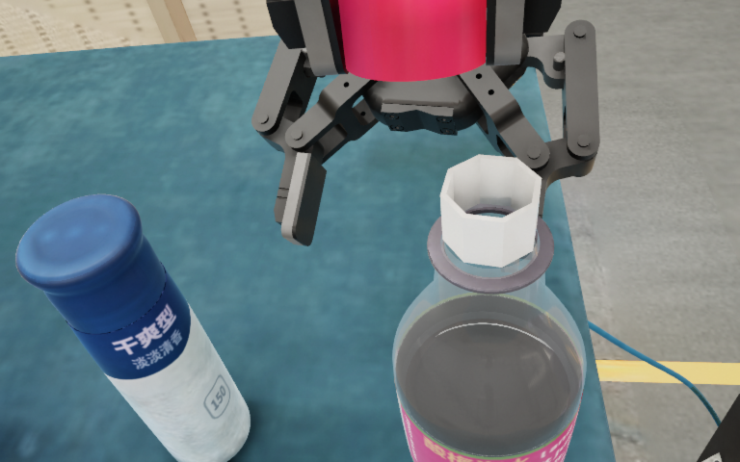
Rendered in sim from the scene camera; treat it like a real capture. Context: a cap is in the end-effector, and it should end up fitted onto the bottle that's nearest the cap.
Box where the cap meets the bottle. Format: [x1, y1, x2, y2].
[230, 0, 620, 390]
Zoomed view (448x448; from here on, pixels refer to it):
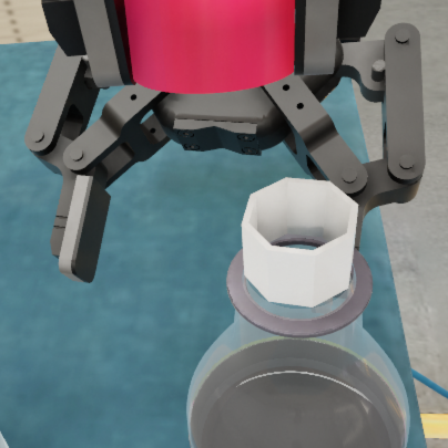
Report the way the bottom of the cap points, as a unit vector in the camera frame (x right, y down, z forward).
[0.09, 0.85, 0.51]
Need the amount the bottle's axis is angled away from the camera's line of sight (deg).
47°
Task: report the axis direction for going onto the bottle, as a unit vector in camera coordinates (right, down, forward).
[0.12, 0.68, 0.72]
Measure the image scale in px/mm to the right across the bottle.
4.9
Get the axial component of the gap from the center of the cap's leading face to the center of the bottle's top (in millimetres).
33 mm
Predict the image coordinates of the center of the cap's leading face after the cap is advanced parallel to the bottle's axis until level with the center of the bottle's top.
(224, 203)
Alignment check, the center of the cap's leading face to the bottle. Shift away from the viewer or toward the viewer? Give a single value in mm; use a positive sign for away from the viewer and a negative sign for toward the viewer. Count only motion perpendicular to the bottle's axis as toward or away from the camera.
-4
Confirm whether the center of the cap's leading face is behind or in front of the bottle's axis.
behind
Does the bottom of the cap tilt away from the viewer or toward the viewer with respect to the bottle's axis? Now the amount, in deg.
toward, 15°
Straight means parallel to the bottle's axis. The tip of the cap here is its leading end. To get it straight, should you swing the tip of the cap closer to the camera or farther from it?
farther
